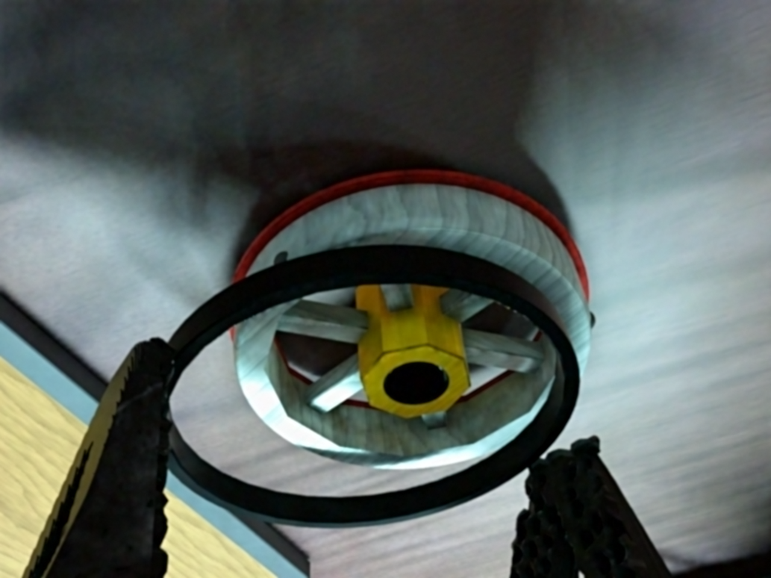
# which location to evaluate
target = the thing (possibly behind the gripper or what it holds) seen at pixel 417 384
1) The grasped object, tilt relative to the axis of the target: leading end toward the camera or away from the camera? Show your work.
If it were straight, the grasped object would be seen about 50° from end-on
It's seen about 54° from end-on
Its rear end leans 54 - 50 = 4° away from the camera, so its leading end points toward the camera
Answer: Toward
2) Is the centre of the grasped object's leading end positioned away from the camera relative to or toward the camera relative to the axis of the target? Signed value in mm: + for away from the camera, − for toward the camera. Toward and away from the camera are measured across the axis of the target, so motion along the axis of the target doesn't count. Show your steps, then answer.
Leading end at (366, 395), target at (417, 384)
Gap along the axis ≈ 3.9 mm
Pushed straight on, it lands at (365, 378)
Its miss has a component of 9.3 px toward the camera
Scale that way ≈ 3.68 px/mm
Offset = 9.3 / 3.68 = 2.5 mm
Answer: -2.5
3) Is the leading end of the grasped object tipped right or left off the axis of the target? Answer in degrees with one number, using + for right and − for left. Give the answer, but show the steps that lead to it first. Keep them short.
Leading end at (366, 395)
10 mm back along its center line: (373, 444)
If it were straight, that would be at (368, 442)
The difference has a component of 4.0 px right
At about 6.06 px/mm, that's 4.0 / 6.06 = 0.7 mm
Its rear end leans asin(0.7 / 10) = 4° that way, so its leading end points left
Answer: -4
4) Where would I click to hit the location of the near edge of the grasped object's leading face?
(350, 245)
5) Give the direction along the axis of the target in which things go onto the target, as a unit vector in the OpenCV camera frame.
[-0.05, -0.68, 0.74]
